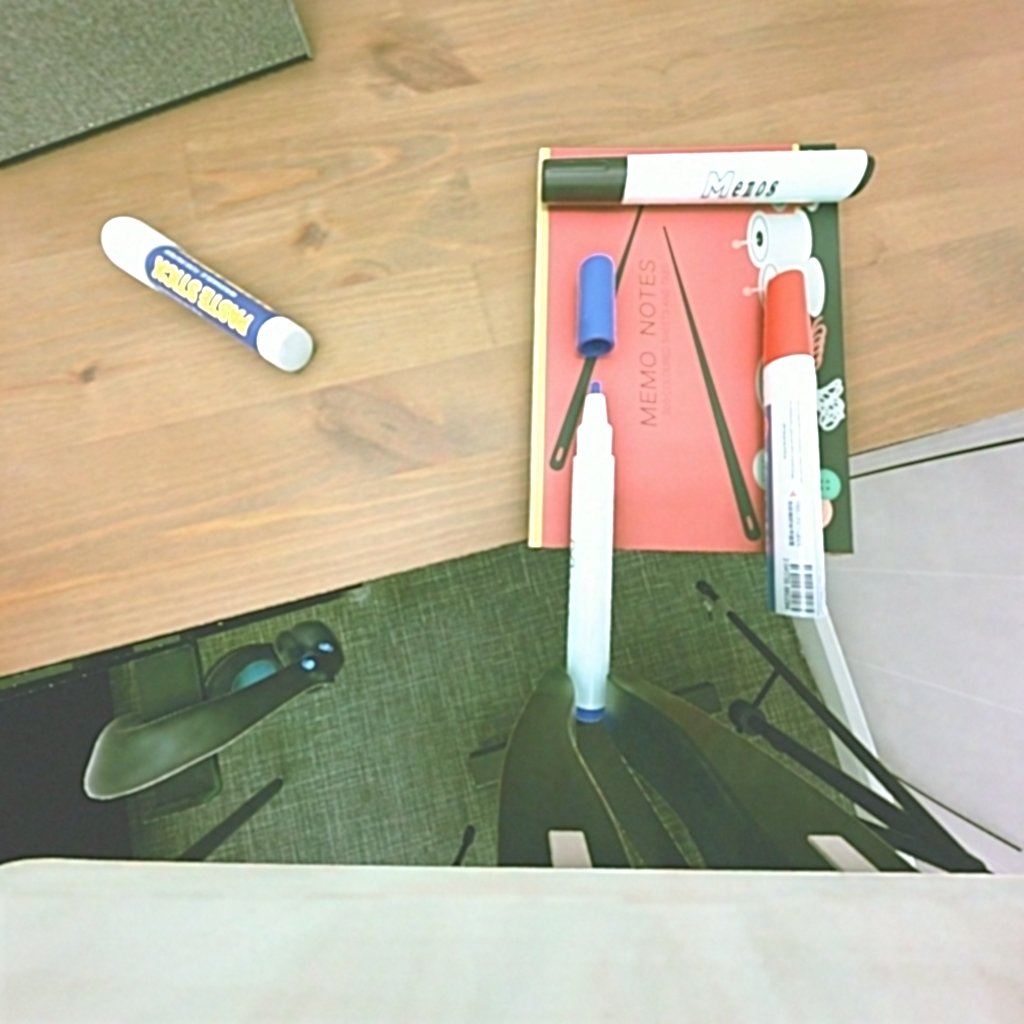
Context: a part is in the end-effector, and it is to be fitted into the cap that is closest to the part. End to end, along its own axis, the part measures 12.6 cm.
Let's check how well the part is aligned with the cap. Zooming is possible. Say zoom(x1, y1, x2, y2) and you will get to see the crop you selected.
zoom(500, 300, 660, 460)
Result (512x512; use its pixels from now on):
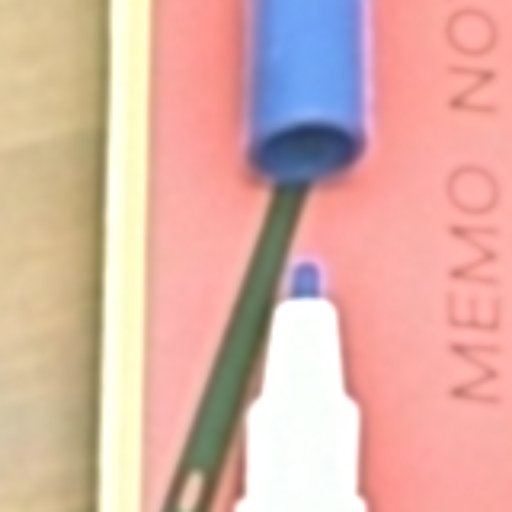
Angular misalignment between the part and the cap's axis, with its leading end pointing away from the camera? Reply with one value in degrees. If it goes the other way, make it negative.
-4
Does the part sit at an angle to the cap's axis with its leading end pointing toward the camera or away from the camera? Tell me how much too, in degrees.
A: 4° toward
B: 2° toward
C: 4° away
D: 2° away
A
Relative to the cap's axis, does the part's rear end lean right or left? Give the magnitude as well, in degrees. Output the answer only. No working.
Left, 1°
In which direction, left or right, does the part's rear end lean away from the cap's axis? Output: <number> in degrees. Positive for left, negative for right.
1
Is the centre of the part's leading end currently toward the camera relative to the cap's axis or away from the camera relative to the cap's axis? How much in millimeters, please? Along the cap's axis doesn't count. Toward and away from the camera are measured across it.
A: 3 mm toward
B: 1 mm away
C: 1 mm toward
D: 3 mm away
A
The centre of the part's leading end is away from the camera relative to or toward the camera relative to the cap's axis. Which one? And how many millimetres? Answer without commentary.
Toward, 3 mm
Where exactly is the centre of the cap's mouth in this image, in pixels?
(306, 152)
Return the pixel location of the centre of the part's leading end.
(306, 262)
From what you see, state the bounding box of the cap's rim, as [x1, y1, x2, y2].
[255, 123, 357, 179]
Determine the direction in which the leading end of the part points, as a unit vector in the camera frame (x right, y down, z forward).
[0.03, -1.00, 0.02]
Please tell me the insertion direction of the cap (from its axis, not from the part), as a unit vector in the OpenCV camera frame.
[0.03, -0.99, 0.10]
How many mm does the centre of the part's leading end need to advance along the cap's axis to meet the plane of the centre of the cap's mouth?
16 mm
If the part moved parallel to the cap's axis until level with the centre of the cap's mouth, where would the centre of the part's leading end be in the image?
(307, 137)
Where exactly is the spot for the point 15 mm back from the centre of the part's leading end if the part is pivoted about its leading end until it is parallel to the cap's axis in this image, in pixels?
(305, 384)
